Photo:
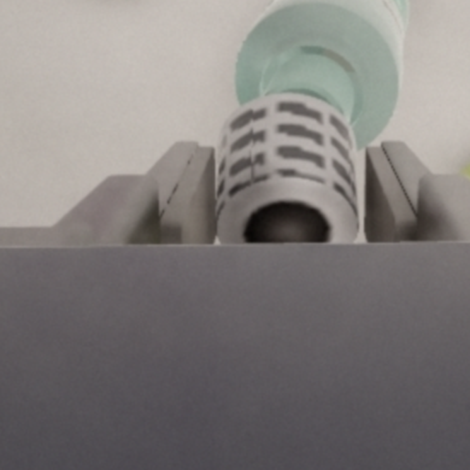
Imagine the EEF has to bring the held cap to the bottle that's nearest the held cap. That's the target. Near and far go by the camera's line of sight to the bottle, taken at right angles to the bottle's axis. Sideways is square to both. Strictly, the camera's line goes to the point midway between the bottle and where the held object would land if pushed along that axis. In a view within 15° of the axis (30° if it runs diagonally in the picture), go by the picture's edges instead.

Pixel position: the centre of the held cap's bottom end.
(286, 149)
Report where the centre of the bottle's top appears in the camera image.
(299, 127)
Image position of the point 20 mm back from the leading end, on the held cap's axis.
(287, 219)
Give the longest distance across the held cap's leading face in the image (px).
139 px
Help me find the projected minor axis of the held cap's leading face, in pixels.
107 px
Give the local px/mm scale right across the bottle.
4.8
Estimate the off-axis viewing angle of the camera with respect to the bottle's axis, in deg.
22°
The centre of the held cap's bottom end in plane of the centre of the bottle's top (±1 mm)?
No
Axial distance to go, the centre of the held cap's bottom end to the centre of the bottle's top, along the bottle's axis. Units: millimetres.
12.0 mm
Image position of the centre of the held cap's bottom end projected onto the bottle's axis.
(291, 148)
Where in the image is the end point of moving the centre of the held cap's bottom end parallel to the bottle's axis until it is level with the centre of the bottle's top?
(295, 128)
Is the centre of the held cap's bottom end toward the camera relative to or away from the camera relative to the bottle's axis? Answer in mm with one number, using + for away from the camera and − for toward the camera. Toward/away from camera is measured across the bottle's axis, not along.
0.6
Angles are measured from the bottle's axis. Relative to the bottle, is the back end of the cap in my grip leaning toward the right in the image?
Yes
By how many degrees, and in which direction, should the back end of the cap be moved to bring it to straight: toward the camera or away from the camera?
13°, toward the camera
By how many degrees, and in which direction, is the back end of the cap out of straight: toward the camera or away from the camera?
13°, away from the camera
